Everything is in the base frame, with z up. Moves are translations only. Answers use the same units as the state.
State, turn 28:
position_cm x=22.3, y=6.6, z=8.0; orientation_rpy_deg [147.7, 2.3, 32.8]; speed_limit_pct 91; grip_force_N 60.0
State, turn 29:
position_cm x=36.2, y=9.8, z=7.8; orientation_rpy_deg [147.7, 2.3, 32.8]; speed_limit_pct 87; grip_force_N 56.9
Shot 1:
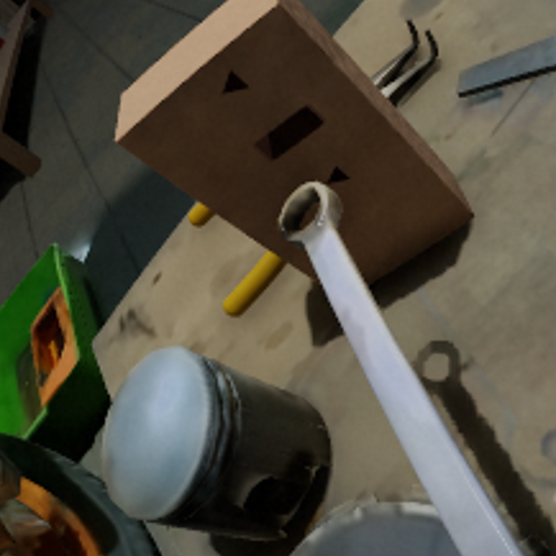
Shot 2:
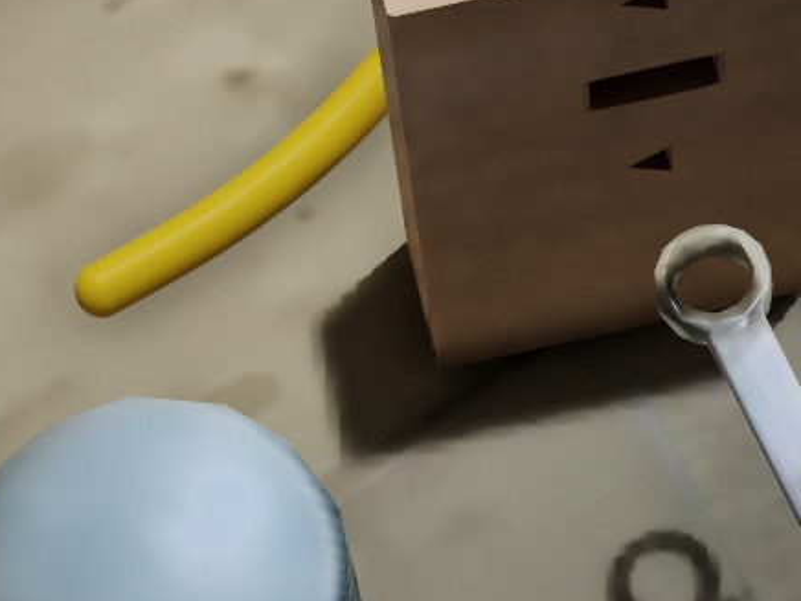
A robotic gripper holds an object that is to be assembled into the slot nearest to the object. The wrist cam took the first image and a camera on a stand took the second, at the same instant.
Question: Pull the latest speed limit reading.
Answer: 87%
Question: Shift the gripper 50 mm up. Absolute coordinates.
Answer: x=36.2, y=9.8, z=12.8
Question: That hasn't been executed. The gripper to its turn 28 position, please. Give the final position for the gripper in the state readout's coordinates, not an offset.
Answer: x=22.3, y=6.6, z=8.0
